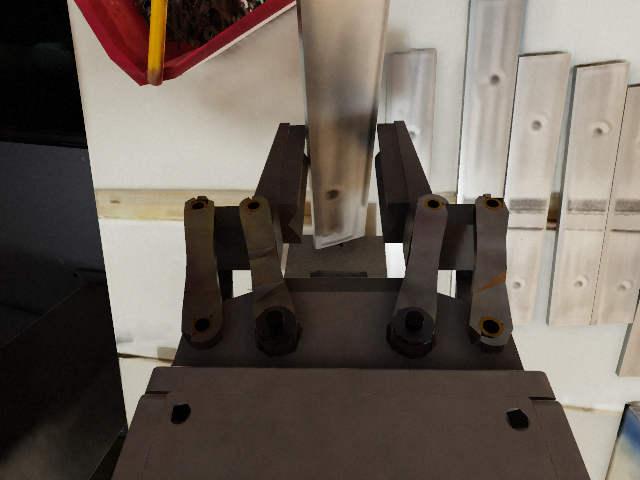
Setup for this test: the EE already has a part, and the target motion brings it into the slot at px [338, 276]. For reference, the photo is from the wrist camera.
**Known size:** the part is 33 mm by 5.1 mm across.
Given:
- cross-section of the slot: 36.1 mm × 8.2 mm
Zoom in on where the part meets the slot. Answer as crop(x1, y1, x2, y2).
crop(130, 0, 480, 350)
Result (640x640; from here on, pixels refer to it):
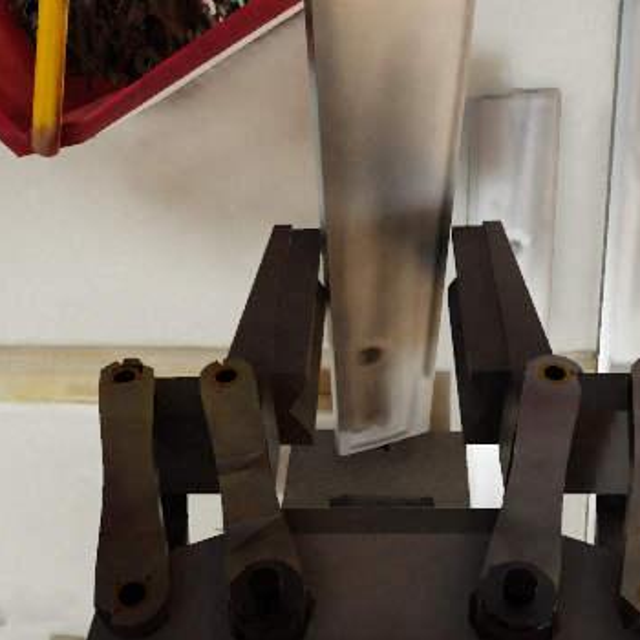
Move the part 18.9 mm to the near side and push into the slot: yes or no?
No. Tilt the part's rear end 9.1° to the far side, pivoting on its leading end. Roll it 21.4° clockwise, as seen from its rear end. Then make that move, and push it straight in.
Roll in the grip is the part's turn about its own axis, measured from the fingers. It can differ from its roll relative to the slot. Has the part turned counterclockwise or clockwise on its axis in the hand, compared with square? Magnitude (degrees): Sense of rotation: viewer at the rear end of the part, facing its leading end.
19.7° counterclockwise
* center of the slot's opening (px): (381, 504)
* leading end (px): (382, 438)
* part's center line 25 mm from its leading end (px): (383, 393)
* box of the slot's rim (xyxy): [328, 494, 434, 515]
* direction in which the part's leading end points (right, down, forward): [0.03, 0.58, 0.82]
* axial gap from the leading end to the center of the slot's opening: 13.2 mm
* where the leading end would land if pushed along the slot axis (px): (382, 463)
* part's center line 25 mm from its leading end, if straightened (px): (382, 384)
